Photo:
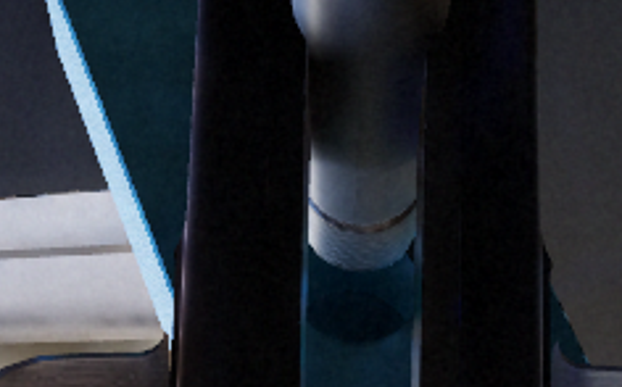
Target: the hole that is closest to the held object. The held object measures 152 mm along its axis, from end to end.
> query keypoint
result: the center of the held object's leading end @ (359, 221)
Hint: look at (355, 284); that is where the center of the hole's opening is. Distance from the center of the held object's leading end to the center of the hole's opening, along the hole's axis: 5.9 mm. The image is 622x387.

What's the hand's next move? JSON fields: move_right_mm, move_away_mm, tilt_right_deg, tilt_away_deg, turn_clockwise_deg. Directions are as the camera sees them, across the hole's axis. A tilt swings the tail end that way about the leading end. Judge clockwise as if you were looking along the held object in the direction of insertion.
{"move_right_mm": -0.1, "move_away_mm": -3.1, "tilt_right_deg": 0, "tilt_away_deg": 9, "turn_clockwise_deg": 0}
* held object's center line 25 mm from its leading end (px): (363, 130)
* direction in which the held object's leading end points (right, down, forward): [-0.02, 0.37, 0.93]
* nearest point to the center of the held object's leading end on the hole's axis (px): (356, 257)
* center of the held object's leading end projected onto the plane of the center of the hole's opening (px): (357, 249)
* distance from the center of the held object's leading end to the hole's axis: 3.1 mm
